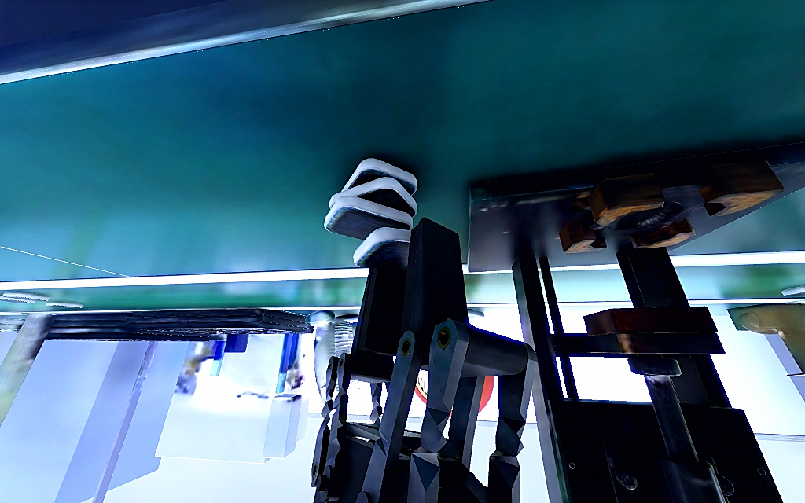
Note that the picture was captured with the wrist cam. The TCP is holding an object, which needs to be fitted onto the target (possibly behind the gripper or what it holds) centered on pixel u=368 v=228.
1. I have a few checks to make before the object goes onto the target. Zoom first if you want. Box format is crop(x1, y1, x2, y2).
crop(290, 90, 570, 370)
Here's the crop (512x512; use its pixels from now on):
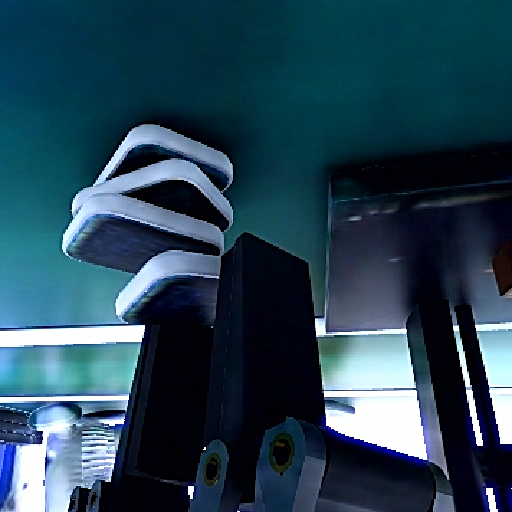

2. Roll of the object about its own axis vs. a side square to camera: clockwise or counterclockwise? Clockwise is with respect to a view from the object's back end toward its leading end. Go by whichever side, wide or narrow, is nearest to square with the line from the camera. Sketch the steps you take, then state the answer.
Across its leading end, its midline runs from (139, 269) to (247, 281)
Square to the camera, that would run from (135, 287) to (260, 264)
So it's rolled about 35° clockwise
Answer: clockwise

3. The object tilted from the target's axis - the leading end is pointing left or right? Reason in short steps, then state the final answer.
Leading end at (197, 275)
10 mm back along its center line: (203, 304)
If it were straight, that would be at (197, 305)
The difference has a component of 5.6 px right
At about 3.17 px/mm, that's 5.6 / 3.17 = 1.8 mm
Its back end leans asin(1.8 / 10) = 10° that way, so its leading end points left
Answer: left

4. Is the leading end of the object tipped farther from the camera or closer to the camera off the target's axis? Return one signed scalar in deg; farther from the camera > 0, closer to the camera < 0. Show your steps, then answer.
Leading end at (197, 275)
10 mm back along its center line: (203, 304)
If it were straight, that would be at (197, 305)
The difference has a component of 0.5 px closer to the camera
At about 1.13 px/mm, that's 0.5 / 1.13 = 0.4 mm
Its back end leans asin(0.4 / 10) = 2° that way, so its leading end points farther from the camera
Answer: 2

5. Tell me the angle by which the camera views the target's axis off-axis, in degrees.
64°

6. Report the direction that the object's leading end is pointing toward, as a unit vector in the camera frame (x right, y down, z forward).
[-0.17, -0.90, 0.39]

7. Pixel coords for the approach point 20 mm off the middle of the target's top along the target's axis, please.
(139, 310)

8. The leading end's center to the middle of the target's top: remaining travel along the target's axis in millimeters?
8.4 mm

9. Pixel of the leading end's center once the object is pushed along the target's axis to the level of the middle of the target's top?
(198, 252)
